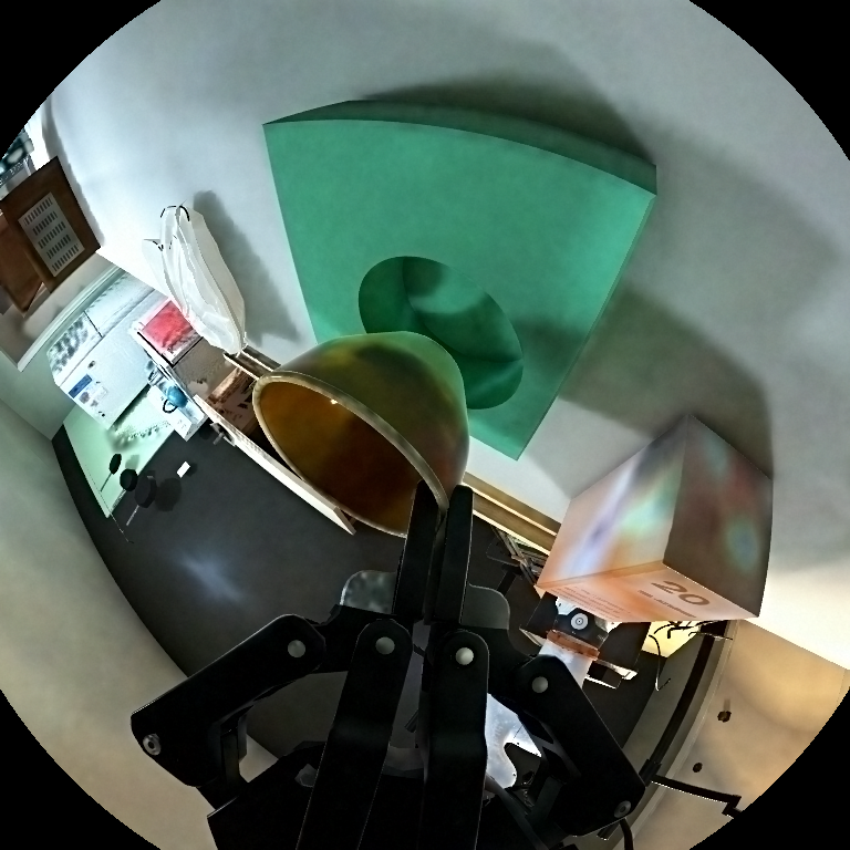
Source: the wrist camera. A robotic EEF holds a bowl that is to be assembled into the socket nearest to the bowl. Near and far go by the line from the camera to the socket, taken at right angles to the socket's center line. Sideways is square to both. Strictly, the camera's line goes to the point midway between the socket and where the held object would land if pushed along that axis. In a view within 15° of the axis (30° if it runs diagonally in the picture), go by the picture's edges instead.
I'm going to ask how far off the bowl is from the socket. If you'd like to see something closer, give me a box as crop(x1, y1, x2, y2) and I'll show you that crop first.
crop(250, 230, 590, 570)
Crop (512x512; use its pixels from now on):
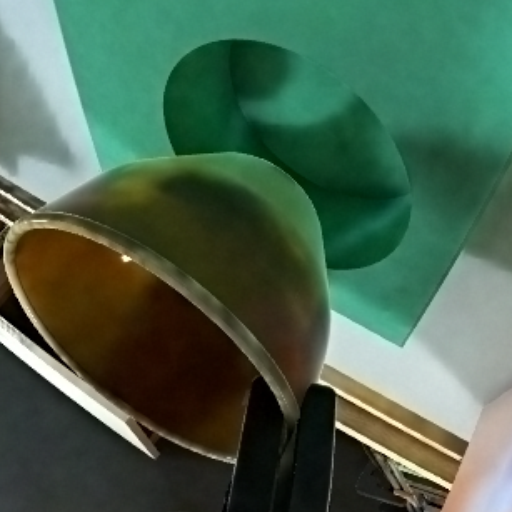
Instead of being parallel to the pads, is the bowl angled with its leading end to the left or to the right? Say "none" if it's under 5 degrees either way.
Right
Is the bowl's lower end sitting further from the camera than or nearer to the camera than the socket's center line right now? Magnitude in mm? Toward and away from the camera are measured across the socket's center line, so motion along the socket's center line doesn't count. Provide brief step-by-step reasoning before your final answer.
Leading end at (256, 213), socket at (275, 168)
Gap along the axis ≈ 3.2 mm
Pushed straight in, it lands at (263, 205)
Its miss has a component of 36.1 px further from the camera
Scale that way ≈ 2.36 px/mm
Offset = 36.1 / 2.36 = 15.3 mm
Final answer: Further, 15.3 mm
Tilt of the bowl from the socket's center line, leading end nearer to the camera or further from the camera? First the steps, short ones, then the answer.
If it were straight, the bowl would be seen about 58° from end-on
It's seen about 49° from end-on
Its tail end leans 58 - 49 = 9° nearer to the camera, so its leading end points further from the camera
Final answer: Further
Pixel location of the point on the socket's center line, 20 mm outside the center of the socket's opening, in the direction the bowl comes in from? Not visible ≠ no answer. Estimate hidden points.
(226, 225)
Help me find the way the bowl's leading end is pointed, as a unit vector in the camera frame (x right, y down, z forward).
[0.48, -0.67, 0.57]
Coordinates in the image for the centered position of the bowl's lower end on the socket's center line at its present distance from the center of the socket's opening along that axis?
(268, 176)
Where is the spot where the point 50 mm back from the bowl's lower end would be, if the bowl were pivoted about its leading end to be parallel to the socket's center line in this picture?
(132, 368)
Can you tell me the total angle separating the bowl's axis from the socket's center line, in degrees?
9 degrees
